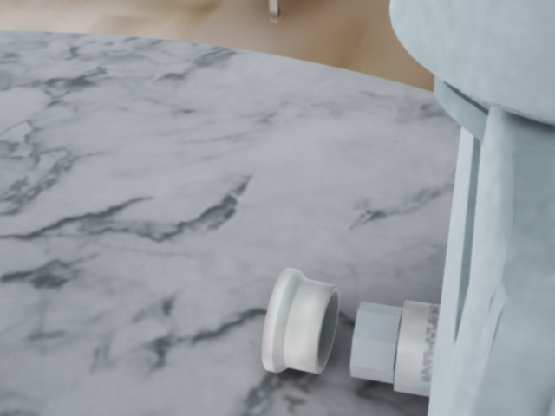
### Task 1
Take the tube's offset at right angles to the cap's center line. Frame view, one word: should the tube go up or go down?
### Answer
up

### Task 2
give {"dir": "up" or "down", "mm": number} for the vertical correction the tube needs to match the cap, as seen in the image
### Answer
{"dir": "up", "mm": 1}

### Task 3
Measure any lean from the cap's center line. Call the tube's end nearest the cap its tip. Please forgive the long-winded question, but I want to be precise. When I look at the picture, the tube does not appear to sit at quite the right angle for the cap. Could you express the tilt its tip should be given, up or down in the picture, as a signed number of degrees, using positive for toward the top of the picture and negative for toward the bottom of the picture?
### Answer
+3.5°

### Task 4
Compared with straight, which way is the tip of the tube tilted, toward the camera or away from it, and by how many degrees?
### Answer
Toward the camera, 2.9°

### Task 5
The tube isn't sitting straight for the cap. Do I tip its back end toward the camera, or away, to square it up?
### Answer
Toward

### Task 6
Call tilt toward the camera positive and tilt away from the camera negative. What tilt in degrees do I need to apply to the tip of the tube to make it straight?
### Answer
-2.9°
